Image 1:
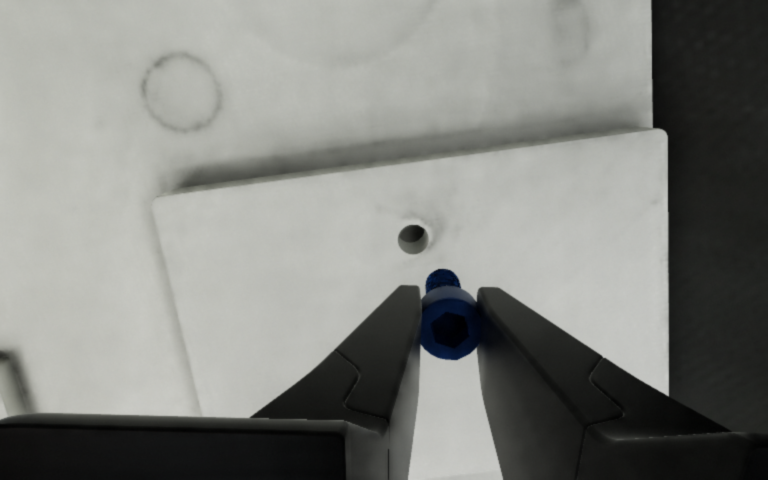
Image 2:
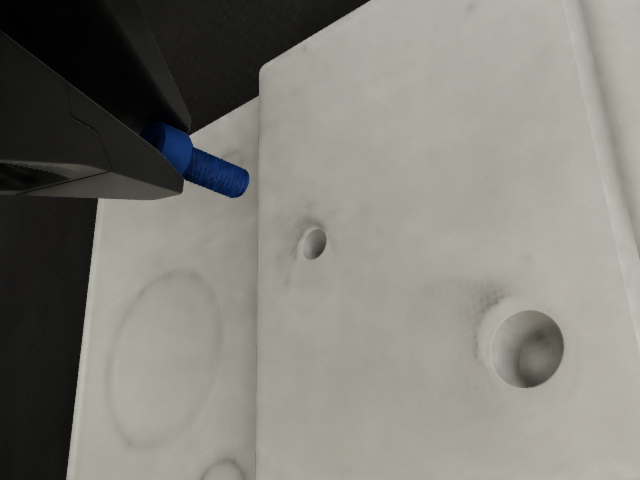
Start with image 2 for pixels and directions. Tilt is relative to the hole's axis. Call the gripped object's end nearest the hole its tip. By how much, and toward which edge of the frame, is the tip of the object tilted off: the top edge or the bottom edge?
4° toward the top edge
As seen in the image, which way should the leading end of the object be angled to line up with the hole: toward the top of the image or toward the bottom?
bottom
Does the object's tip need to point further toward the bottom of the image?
Yes
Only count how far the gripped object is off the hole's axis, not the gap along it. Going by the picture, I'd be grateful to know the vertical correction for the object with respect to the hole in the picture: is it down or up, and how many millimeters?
Down, 6 mm
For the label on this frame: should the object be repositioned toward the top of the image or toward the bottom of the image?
Bottom
